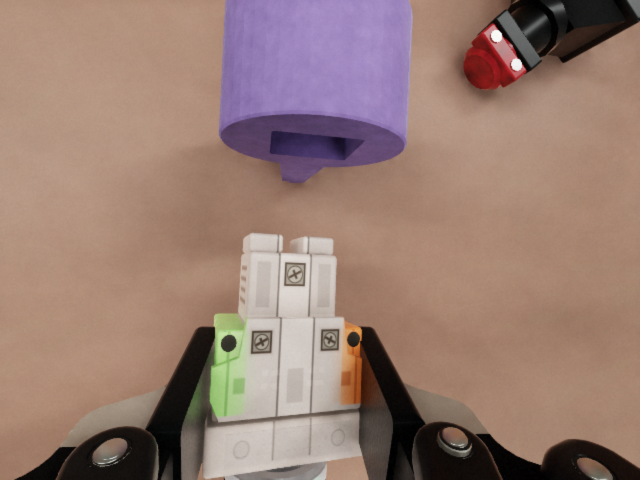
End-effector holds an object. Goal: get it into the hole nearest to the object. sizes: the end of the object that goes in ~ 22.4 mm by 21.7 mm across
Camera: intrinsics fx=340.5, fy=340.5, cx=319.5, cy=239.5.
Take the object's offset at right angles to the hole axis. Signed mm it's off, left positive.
6.0 mm
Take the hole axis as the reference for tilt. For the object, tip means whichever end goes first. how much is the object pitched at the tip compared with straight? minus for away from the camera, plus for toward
-4.4°
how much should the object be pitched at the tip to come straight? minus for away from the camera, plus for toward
+4.4°
